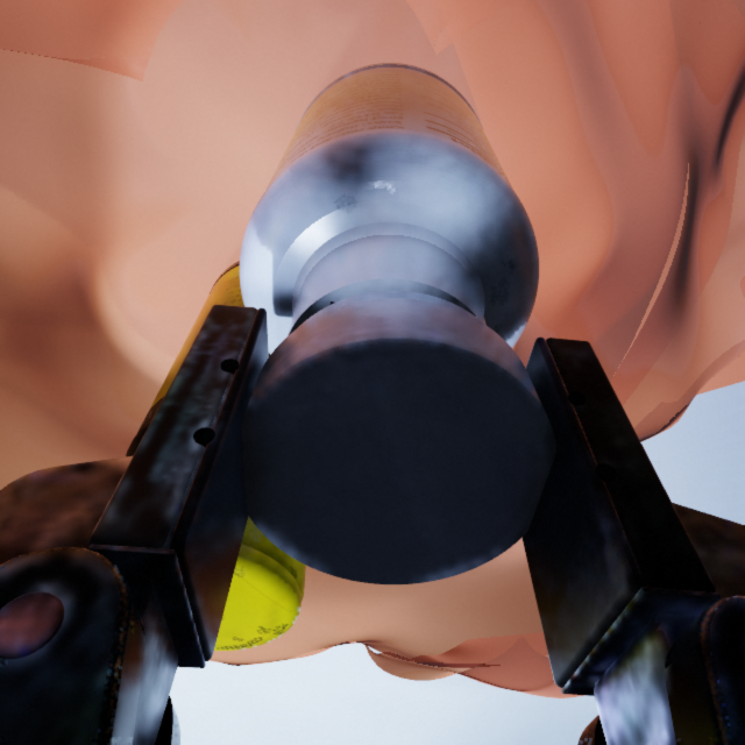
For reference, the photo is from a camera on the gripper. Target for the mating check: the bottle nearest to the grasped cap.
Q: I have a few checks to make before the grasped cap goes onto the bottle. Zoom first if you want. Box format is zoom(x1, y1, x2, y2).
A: zoom(240, 170, 600, 530)
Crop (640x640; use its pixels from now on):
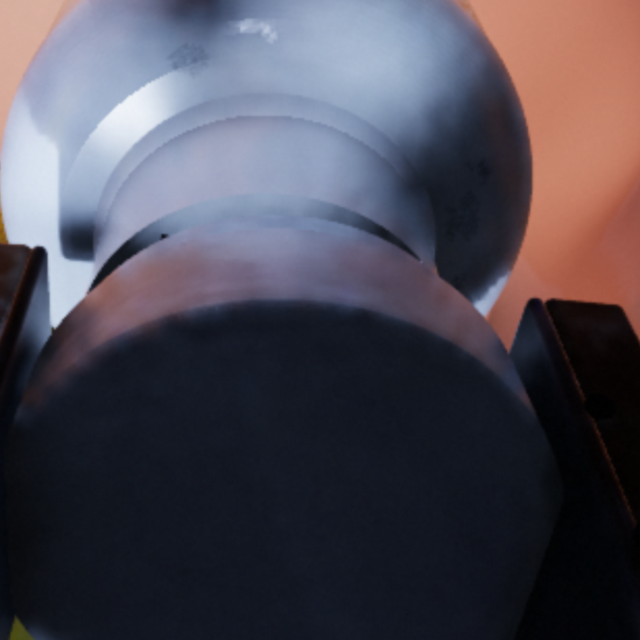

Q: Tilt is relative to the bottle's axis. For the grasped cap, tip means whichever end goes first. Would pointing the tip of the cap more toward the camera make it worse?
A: No

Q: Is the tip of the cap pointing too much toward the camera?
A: No

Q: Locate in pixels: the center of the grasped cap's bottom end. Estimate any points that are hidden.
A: x=270, y=418

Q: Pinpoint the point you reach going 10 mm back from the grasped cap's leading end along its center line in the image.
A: x=272, y=495

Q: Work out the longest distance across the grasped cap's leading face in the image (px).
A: 439

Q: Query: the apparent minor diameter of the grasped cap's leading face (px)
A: 362

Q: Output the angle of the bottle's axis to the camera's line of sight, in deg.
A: 38.8

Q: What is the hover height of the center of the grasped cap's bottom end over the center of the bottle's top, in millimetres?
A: 5

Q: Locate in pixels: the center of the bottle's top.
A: x=262, y=358

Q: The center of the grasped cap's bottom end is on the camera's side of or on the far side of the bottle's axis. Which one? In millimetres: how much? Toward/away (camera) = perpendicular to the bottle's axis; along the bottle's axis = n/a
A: 2 mm to the far side

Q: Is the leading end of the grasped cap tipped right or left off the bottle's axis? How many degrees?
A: 0.8° left

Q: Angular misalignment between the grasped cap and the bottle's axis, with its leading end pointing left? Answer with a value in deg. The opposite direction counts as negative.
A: 0.8

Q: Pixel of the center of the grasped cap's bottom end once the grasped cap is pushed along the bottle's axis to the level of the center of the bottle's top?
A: x=270, y=378

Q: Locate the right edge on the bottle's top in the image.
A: x=451, y=358
